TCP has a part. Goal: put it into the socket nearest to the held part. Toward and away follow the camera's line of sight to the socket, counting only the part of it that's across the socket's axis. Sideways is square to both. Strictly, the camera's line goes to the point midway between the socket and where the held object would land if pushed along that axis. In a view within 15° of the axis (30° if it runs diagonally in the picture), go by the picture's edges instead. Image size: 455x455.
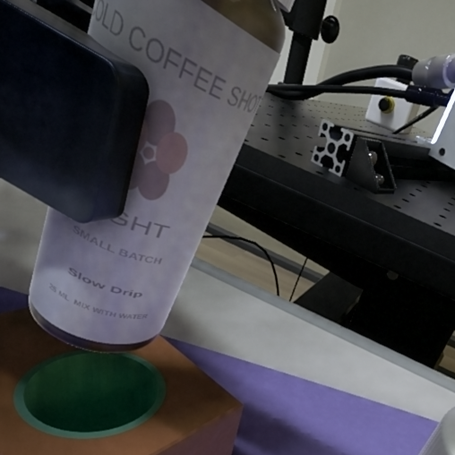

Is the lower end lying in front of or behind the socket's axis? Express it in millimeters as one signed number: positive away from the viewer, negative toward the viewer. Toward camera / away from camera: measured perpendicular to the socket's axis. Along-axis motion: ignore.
0
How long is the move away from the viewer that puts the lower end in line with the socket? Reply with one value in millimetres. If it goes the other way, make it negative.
0
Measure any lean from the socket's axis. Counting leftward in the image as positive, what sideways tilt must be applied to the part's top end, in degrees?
13°
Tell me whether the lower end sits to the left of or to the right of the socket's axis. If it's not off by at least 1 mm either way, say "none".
none
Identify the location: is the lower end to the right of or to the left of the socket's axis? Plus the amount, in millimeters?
Right, 1 mm
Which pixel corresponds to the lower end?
[98, 317]
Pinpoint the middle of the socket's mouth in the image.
[95, 388]
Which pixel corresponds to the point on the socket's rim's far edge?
[95, 352]
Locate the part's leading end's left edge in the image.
[27, 305]
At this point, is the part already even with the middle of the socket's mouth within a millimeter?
No
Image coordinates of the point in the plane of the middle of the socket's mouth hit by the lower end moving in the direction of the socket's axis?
[98, 389]
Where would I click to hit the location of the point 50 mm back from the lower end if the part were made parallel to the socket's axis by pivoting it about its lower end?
[96, 25]
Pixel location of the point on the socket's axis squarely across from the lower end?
[95, 316]
